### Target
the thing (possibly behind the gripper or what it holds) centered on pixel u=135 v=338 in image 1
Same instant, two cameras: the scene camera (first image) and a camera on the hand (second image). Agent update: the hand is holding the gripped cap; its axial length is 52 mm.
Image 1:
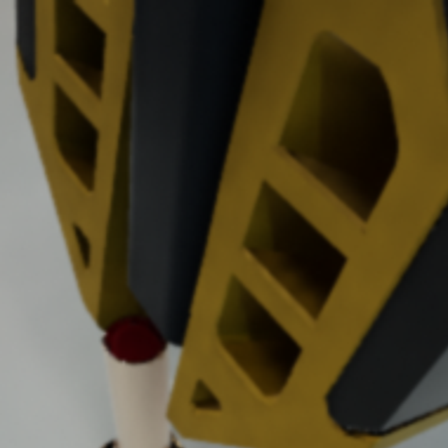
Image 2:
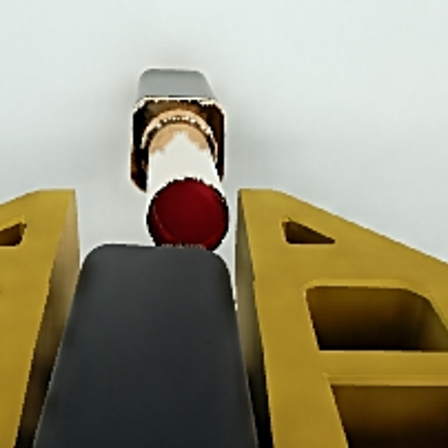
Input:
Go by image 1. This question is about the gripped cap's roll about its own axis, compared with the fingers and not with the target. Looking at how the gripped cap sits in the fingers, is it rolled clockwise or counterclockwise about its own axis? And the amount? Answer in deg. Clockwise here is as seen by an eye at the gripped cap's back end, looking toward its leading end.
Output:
3° clockwise
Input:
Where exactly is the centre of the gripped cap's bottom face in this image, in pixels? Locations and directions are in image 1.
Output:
[197, 295]
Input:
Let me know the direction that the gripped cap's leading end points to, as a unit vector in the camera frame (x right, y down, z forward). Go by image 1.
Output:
[-0.26, 0.62, 0.74]
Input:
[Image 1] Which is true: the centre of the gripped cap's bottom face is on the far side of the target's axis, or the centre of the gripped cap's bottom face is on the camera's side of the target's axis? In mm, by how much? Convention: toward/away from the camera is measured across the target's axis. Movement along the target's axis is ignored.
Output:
0.5 mm to the far side
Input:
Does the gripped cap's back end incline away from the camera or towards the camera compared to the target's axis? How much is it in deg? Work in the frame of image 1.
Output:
1° away
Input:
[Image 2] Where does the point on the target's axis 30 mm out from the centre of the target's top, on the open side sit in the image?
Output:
[205, 341]
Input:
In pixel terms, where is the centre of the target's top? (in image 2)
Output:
[188, 218]
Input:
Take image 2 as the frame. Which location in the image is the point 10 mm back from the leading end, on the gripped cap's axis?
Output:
[149, 380]
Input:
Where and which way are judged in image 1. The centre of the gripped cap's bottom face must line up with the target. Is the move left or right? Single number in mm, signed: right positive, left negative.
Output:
-8.3
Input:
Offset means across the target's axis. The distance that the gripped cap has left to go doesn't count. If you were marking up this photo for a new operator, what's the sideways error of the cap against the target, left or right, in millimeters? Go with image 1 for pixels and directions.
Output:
Right, 8.3 mm
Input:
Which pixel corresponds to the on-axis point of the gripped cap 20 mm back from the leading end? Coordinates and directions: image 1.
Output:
[216, 170]
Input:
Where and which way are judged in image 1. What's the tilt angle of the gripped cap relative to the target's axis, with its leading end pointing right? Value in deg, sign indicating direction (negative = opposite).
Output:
-4
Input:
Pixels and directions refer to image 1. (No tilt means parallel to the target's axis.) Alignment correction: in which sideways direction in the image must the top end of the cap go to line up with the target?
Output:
Left
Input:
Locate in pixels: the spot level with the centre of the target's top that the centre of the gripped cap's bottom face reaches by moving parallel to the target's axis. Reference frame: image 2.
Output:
[153, 288]
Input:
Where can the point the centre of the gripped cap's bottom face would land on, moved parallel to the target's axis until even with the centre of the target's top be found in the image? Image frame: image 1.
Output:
[195, 334]
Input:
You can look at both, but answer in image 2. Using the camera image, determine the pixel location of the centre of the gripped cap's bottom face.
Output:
[152, 321]
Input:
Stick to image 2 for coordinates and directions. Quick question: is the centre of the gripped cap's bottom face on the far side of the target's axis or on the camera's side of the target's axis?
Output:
Far side
